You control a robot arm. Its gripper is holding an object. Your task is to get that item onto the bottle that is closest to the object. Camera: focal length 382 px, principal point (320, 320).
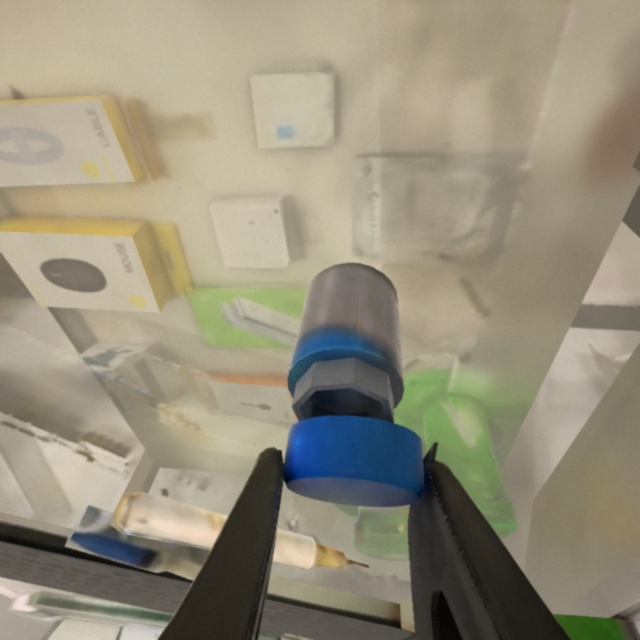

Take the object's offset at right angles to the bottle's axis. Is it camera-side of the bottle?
No.

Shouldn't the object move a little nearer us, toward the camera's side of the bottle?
Yes

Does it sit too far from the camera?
Yes.

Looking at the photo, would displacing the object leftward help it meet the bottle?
Yes

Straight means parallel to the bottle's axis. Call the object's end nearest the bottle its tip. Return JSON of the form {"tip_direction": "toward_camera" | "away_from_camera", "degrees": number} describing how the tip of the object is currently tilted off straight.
{"tip_direction": "toward_camera", "degrees": 14}
